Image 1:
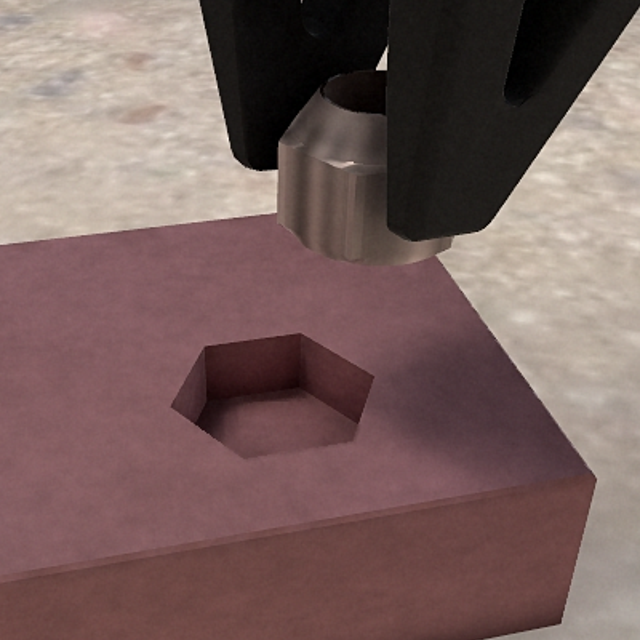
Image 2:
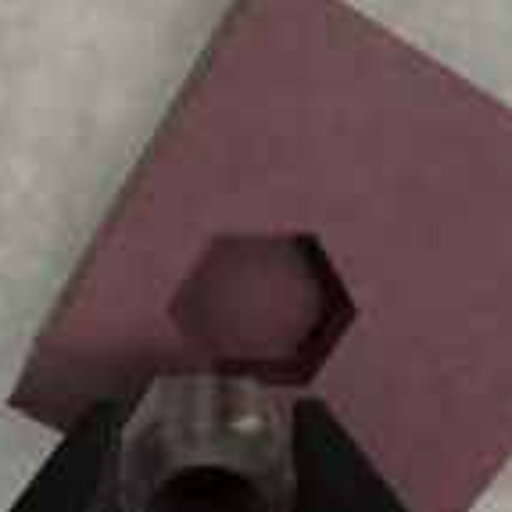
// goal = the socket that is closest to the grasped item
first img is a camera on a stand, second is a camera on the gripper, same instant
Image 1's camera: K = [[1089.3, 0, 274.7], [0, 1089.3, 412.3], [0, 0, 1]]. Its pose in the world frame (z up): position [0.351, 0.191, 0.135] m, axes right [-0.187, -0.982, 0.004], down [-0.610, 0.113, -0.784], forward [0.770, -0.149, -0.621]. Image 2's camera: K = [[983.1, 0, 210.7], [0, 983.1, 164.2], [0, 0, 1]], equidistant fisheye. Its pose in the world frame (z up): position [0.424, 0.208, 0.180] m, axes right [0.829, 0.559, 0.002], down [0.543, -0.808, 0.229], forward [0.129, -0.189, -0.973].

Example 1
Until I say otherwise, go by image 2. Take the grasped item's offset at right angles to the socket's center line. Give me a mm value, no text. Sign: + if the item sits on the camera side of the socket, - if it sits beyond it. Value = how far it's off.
-7
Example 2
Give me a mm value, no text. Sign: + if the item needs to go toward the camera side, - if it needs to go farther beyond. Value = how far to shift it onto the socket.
7
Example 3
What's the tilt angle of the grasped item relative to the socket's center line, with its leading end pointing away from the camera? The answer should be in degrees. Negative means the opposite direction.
-1
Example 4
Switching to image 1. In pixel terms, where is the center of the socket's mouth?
[274, 391]
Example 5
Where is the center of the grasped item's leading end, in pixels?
[371, 225]
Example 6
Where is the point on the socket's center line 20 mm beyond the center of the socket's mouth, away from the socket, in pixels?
[274, 253]
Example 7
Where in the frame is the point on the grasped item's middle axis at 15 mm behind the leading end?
[381, 96]
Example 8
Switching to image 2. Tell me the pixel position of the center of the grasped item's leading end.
[205, 442]
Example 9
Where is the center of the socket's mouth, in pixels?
[262, 311]
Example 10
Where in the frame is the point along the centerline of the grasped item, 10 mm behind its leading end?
[205, 487]
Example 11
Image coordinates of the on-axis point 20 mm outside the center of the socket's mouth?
[270, 372]
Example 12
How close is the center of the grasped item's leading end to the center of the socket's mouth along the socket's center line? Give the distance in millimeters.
24 mm
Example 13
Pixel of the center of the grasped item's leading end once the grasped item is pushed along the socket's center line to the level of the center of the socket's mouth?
[206, 360]
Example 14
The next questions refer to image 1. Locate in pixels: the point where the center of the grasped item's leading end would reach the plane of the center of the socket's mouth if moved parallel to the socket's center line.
[360, 393]
